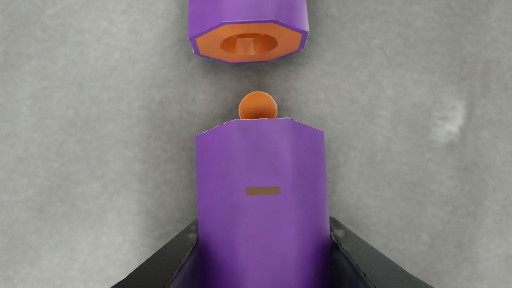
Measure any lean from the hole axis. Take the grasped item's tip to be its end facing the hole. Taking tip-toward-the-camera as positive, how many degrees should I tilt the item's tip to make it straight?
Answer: 11 degrees
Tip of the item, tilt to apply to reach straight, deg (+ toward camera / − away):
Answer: 11°
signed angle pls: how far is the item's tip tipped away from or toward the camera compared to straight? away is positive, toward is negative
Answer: +11°
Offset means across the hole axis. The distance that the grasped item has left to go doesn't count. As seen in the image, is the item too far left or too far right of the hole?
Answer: Too far right
